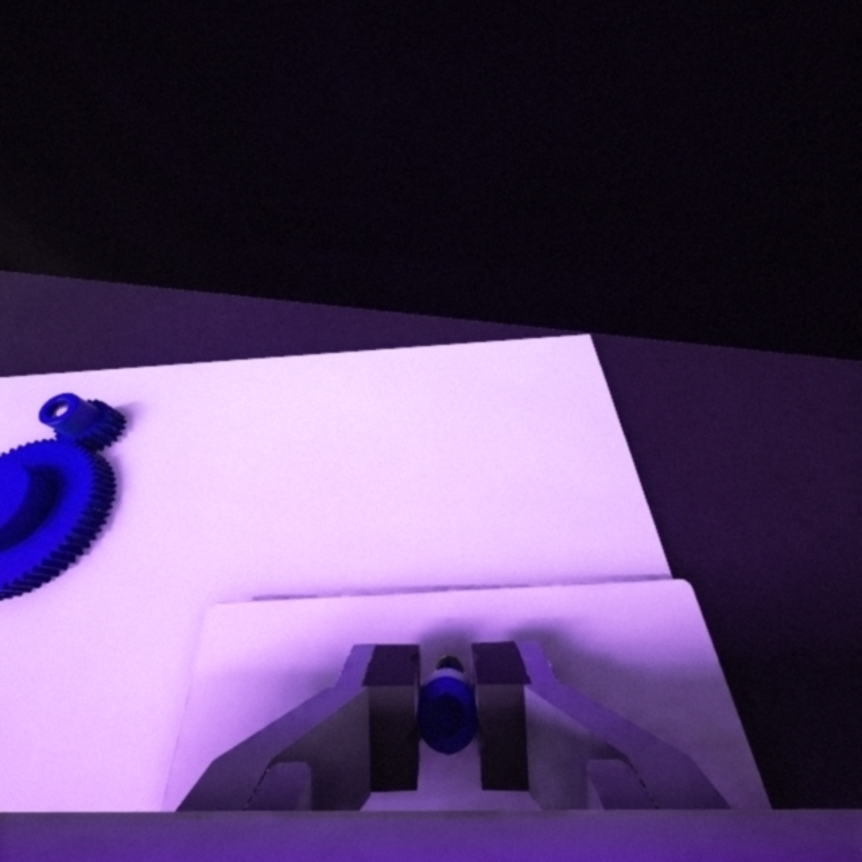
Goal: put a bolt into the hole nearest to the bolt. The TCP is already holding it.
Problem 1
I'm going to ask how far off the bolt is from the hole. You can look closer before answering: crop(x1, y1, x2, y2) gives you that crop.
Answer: crop(370, 620, 510, 760)
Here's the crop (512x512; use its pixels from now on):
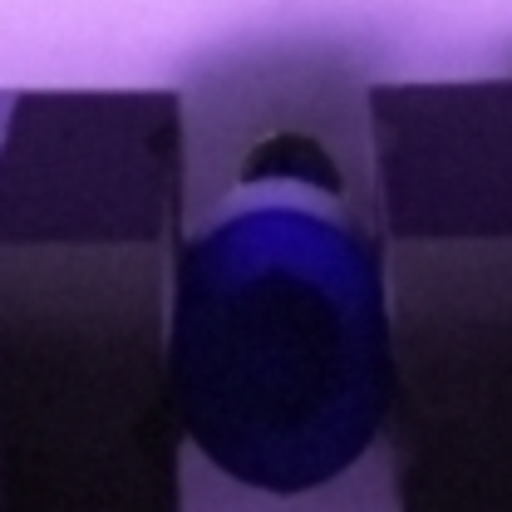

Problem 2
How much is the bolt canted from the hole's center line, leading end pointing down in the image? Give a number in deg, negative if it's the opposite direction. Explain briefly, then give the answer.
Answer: Leading end at (288,216)
20 mm back along its center line: (282,300)
If it were straight, that would be at (283,259)
The difference has a component of 41.2 px down in the image
At about 20.85 px/mm, that's 41.2 / 20.85 = 2.0 mm
Its tail end leans asin(2.0 / 20) = 6° that way, so its leading end points up in the image
Final answer: -6

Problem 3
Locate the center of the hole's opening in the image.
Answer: (287,201)

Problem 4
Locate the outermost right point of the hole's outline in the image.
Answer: (346,201)

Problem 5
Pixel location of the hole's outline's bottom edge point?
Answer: (289,272)

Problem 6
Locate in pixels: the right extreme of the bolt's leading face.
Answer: (344,216)

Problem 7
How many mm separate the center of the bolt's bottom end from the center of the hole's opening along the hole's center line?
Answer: Can't tell exactly when looking along the axis: roughly 0 to 10 mm. A look from the side would help.

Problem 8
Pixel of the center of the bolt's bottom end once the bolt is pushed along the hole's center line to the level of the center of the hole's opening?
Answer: (290,205)
